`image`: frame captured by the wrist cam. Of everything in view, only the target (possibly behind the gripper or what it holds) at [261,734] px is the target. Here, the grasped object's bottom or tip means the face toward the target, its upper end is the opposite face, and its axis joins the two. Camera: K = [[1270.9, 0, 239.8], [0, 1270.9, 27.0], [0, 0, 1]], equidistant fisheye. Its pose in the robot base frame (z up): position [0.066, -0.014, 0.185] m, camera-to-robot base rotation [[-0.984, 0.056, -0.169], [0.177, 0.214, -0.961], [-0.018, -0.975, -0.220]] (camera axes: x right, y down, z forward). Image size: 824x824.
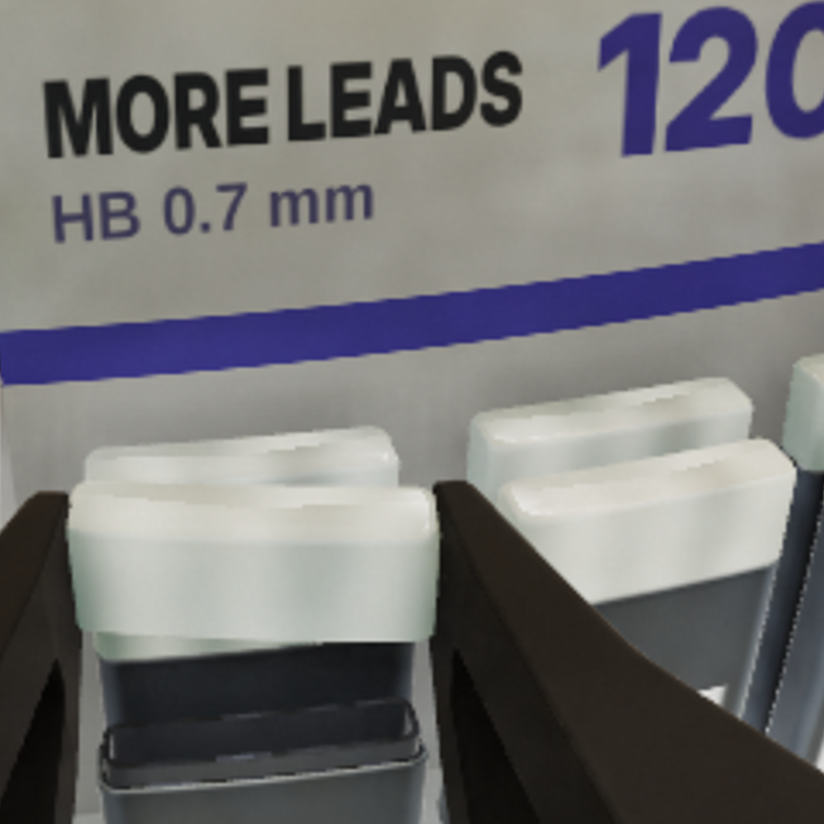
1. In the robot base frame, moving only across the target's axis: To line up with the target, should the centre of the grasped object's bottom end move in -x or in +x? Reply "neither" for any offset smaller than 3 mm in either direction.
neither
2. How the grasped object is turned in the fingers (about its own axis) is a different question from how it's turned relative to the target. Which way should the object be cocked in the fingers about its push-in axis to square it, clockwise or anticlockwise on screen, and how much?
anticlockwise, 5.8°
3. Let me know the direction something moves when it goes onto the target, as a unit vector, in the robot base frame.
[0.00, 0.00, -1.00]
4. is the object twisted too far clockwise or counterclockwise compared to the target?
clockwise
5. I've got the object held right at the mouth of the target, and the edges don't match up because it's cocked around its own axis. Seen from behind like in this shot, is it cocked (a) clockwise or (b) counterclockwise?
a
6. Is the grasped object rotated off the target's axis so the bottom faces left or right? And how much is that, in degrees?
1.0° right
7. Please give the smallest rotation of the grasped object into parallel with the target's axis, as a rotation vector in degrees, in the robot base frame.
[2, -1, 0]
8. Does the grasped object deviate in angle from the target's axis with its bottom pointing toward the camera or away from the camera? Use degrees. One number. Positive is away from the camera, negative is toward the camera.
1.8
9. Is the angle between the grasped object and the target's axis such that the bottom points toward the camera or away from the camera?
away
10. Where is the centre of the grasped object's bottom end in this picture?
(253, 612)
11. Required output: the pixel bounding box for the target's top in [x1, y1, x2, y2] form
[103, 696, 416, 769]
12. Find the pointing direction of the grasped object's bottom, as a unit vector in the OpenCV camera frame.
[0.03, 0.97, 0.25]
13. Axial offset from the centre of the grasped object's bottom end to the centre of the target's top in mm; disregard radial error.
15.9 mm
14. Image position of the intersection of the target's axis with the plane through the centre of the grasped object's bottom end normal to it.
(260, 612)
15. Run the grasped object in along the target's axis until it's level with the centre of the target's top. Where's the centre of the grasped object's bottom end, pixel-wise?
(255, 735)
